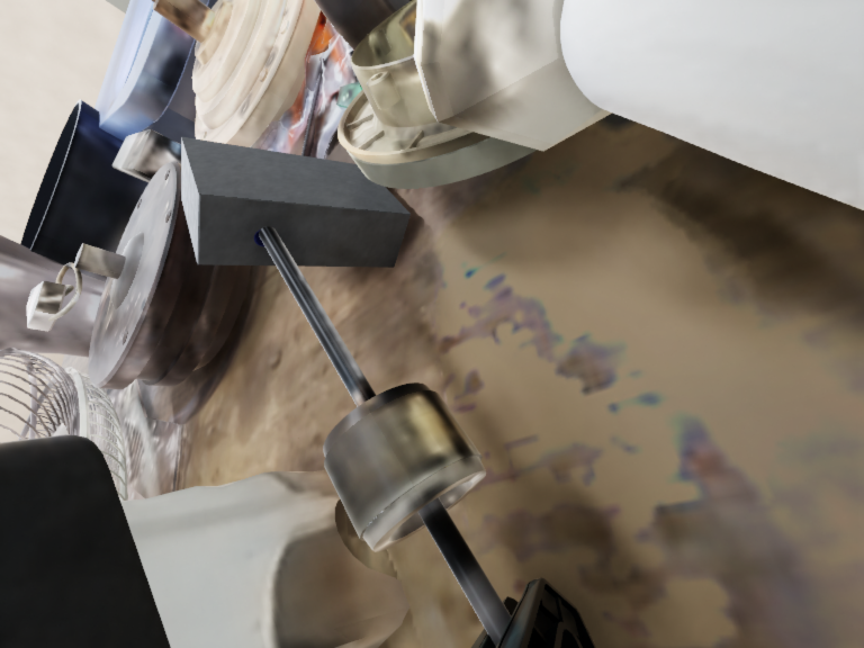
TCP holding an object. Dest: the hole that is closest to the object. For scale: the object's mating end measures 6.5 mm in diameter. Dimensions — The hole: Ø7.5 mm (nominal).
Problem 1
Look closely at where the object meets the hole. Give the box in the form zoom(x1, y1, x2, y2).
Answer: zoom(200, 160, 320, 280)
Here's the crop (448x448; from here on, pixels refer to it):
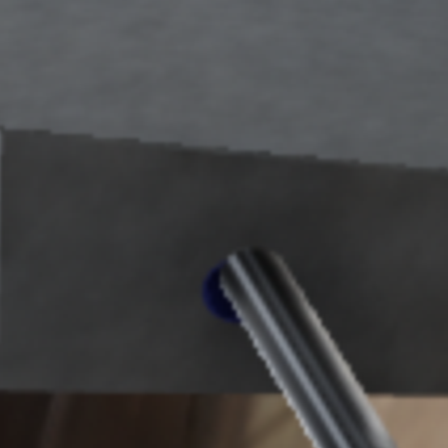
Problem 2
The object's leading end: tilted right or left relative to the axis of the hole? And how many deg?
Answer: left, 4 degrees
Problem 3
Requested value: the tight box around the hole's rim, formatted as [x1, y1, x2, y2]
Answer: [205, 260, 276, 320]
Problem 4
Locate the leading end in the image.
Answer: [248, 267]
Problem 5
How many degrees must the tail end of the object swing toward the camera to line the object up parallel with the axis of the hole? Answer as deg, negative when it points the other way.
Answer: 10
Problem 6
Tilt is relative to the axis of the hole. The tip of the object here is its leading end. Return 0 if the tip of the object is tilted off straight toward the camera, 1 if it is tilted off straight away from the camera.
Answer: 0
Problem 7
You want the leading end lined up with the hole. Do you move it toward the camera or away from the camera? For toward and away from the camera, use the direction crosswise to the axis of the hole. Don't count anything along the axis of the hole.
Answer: away
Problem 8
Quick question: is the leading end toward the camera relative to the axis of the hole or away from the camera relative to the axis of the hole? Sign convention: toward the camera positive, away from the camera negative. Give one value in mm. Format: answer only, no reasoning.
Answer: 7.1
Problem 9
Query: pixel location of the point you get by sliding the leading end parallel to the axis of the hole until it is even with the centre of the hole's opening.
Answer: [231, 231]
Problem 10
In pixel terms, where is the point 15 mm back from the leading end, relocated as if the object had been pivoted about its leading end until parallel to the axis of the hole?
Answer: [284, 342]
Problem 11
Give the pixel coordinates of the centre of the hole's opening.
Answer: [241, 290]
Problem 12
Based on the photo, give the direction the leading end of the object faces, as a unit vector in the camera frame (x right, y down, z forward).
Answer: [-0.54, -0.71, 0.46]
